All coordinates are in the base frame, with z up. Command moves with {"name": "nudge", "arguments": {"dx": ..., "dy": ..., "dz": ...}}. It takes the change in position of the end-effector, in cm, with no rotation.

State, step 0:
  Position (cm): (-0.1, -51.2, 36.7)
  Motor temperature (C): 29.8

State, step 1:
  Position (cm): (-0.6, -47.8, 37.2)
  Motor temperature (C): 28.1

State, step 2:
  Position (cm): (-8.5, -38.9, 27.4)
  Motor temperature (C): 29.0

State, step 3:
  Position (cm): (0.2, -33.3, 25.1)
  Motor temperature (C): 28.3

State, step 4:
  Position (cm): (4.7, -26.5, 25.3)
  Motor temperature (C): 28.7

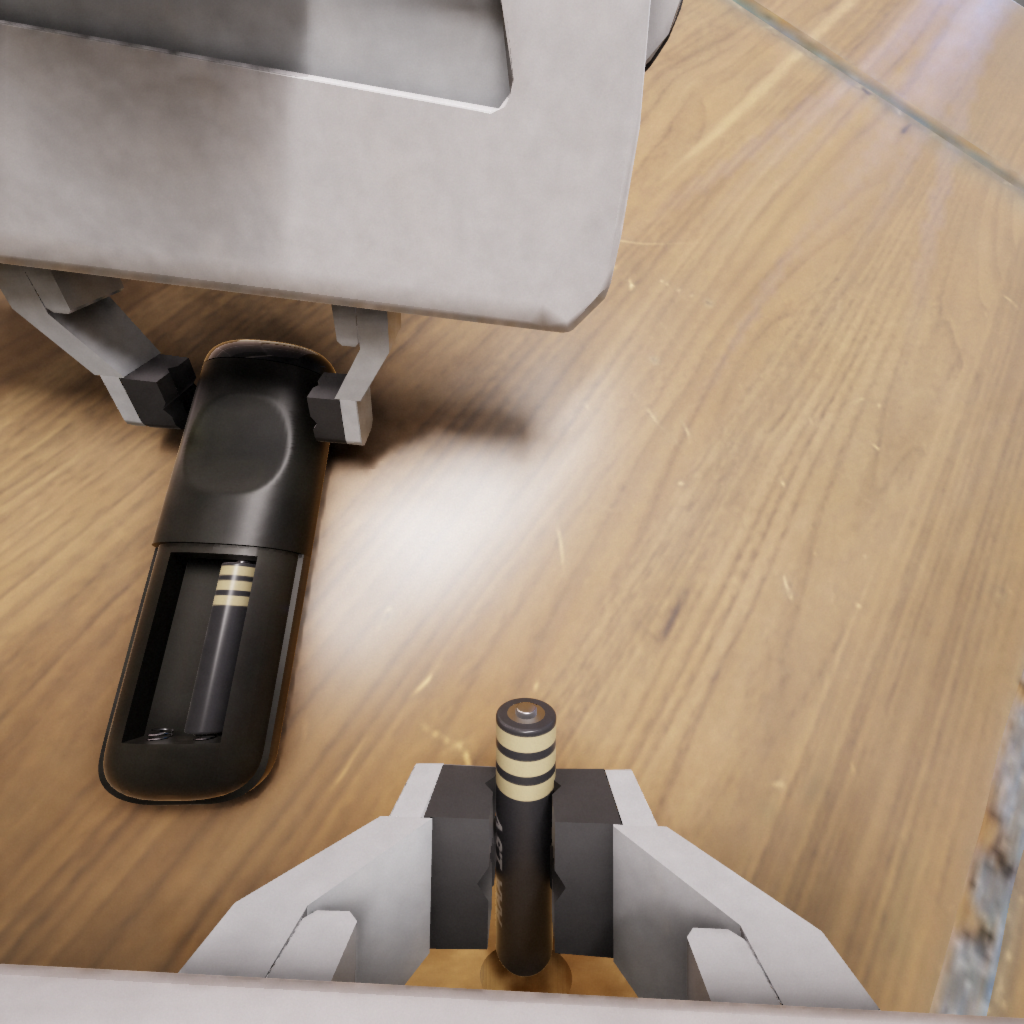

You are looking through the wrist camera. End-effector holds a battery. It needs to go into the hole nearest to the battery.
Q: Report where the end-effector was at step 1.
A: (-0.6, -47.8, 37.2)

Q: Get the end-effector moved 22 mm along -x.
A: {"name": "nudge", "arguments": {"dx": -2.2, "dy": 0.0, "dz": 0.0}}
